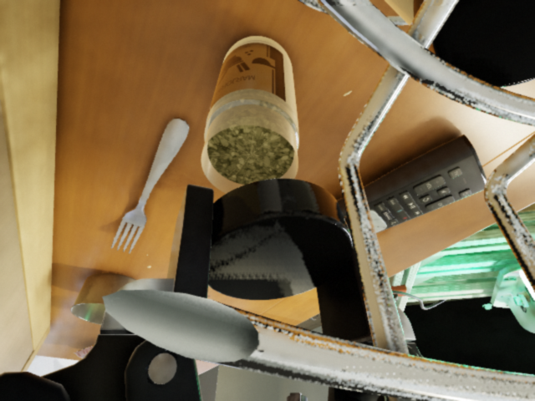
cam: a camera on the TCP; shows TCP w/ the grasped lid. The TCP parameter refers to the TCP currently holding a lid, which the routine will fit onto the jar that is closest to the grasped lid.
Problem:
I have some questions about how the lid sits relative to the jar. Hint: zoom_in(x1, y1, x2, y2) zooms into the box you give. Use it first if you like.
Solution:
zoom_in(110, 50, 400, 340)
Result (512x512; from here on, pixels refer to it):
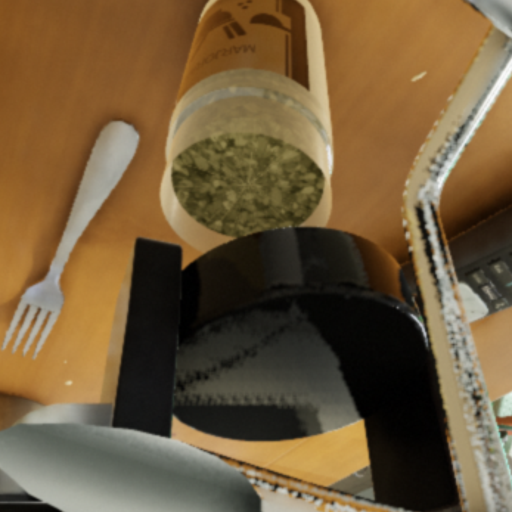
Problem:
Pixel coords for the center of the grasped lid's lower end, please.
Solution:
[284, 319]
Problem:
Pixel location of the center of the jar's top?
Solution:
[248, 185]
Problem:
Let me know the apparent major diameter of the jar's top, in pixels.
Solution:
154 px
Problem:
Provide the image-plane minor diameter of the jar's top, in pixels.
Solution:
120 px
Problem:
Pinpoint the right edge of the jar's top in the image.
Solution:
[324, 188]
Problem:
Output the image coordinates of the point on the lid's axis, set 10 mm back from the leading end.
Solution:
[293, 366]
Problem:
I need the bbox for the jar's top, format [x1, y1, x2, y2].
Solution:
[171, 116, 324, 239]
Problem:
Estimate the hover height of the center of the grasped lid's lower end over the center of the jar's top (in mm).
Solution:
41.8 mm
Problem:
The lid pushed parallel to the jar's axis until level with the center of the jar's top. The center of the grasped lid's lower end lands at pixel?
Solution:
[285, 175]
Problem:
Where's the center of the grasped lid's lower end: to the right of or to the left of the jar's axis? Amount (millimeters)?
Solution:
Right, 8.7 mm
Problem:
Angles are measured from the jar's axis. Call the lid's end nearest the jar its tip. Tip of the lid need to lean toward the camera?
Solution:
Yes
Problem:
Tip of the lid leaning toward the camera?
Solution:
No
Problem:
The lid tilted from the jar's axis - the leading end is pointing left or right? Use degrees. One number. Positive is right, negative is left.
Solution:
-8
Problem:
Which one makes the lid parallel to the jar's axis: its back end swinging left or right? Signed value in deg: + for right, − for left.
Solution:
-8
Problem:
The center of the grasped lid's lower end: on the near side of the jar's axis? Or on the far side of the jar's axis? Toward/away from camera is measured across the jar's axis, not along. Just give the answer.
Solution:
Near side
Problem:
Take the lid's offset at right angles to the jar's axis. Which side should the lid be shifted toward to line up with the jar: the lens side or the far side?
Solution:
the far side
